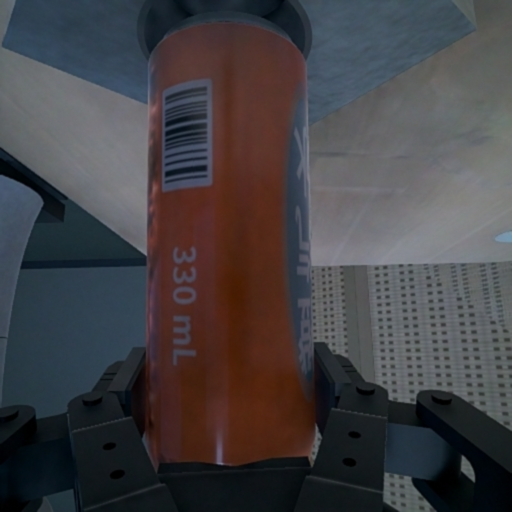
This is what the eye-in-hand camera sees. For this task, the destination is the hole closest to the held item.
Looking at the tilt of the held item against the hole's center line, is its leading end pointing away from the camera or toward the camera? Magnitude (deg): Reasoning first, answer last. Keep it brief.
If it were straight, the held item would be seen about 50° from end-on
It's seen about 59° from end-on
Its rear end leans 59 - 50 = 9° away from the camera, so its leading end points toward the camera
Answer: Toward, 9°
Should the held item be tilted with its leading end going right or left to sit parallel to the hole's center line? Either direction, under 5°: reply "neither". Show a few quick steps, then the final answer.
Leading end at (228, 54)
50 mm back along its center line: (229, 188)
If it were straight, that would be at (227, 181)
The difference has a component of 2.2 px right
At about 2.89 px/mm, that's 2.2 / 2.89 = 0.8 mm
Its rear end leans asin(0.8 / 50) = 1° that way, so its leading end points left
Answer: neither
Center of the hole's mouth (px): (225, 46)
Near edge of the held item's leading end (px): (229, 9)
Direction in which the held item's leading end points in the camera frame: [-0.01, -1.00, 0.08]
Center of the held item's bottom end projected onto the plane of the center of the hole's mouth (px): (228, 45)
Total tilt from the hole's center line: 9°
